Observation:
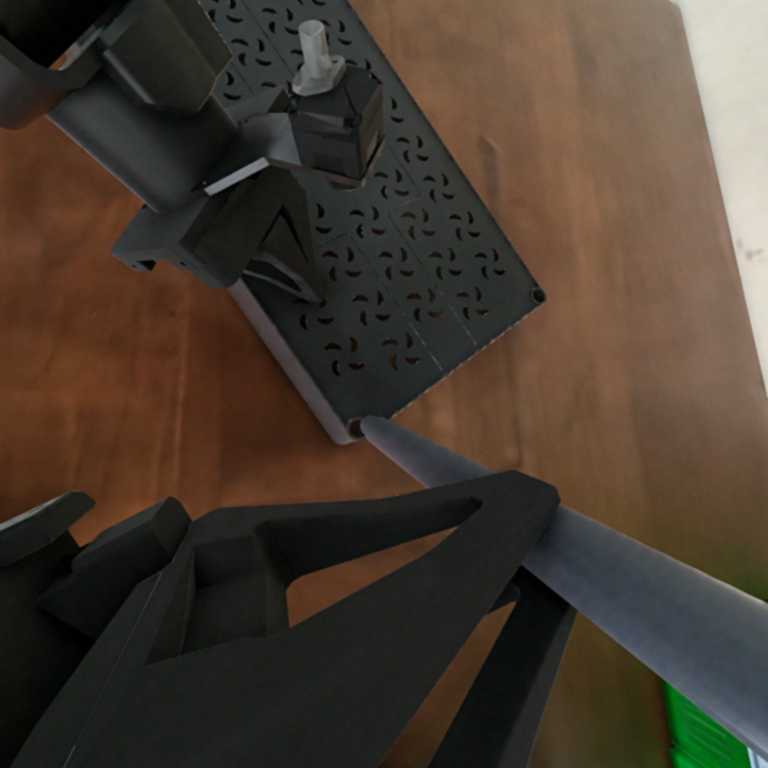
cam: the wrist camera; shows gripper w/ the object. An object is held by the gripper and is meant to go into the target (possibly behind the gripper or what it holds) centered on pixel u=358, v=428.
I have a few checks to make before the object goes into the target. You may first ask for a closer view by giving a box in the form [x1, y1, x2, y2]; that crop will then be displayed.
[320, 370, 420, 470]
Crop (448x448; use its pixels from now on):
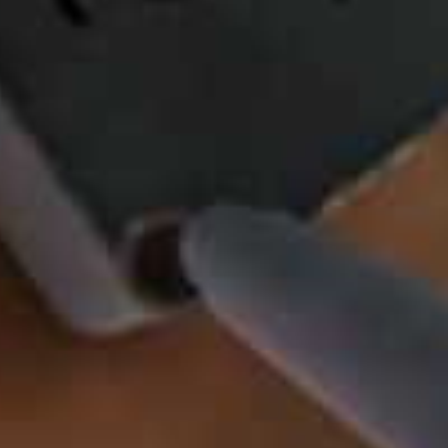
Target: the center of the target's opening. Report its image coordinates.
[172, 263]
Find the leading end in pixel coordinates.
[224, 248]
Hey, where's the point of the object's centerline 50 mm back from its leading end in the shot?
[342, 323]
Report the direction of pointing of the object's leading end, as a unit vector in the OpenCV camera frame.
[-0.29, -0.05, 0.95]
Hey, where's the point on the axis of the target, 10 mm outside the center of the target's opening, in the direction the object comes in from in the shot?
[188, 259]
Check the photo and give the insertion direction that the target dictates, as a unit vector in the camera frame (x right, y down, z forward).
[-0.30, 0.18, 0.94]
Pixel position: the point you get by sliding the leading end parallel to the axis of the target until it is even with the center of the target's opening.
[173, 262]
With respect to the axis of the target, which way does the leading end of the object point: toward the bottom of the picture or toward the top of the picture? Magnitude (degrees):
up, 13 deg
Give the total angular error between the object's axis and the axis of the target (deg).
13 deg
